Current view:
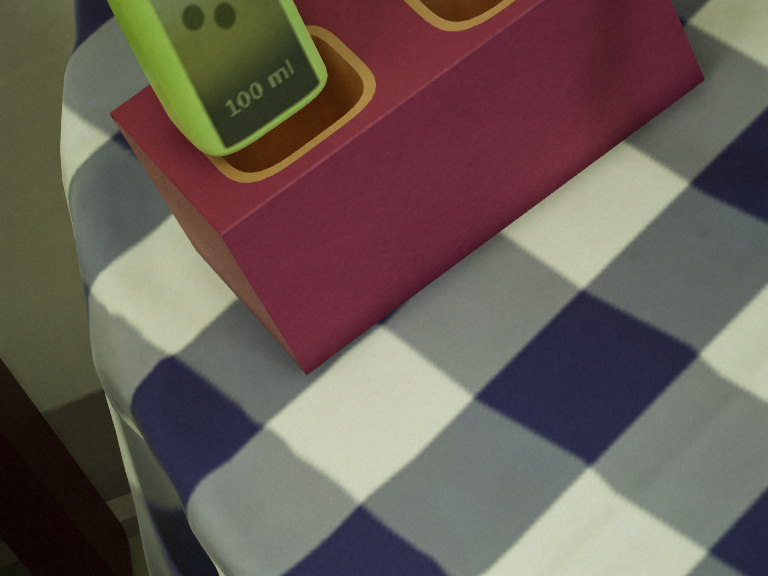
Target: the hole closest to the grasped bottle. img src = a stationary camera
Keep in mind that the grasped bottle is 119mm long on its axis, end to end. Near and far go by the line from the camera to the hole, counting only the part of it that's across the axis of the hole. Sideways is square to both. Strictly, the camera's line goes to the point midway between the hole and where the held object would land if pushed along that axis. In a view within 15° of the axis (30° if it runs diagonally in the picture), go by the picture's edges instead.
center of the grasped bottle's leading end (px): (248, 95)
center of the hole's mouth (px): (278, 102)
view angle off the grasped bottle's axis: 55°
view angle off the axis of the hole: 51°
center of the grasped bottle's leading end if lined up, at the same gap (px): (273, 94)
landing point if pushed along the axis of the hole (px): (253, 103)
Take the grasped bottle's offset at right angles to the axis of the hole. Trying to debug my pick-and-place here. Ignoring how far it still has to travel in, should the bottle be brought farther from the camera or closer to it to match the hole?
Closer
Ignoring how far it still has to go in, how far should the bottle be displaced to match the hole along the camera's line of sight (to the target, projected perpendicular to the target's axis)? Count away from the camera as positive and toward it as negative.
-4.7 mm
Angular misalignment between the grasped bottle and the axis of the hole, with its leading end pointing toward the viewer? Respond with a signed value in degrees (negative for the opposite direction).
3
